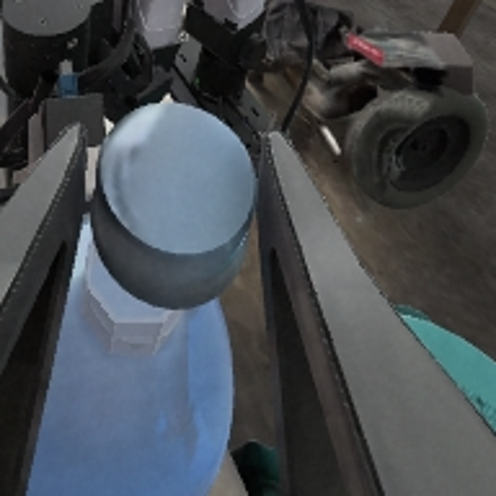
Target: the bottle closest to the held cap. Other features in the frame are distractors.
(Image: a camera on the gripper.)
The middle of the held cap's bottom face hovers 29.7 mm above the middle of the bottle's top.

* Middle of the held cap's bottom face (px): (169, 215)
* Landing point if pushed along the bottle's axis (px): (150, 284)
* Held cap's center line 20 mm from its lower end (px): (184, 169)
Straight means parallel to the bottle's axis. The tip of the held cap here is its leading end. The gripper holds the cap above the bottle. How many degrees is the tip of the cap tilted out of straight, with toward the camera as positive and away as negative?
-7°
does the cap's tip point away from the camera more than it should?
yes
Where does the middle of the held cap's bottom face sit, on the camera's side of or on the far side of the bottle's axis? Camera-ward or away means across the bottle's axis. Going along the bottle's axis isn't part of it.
Camera's side
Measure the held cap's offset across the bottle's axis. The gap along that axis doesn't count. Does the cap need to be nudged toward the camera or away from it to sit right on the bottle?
Away from it
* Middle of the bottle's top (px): (141, 261)
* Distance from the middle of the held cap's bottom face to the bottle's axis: 0.006 m
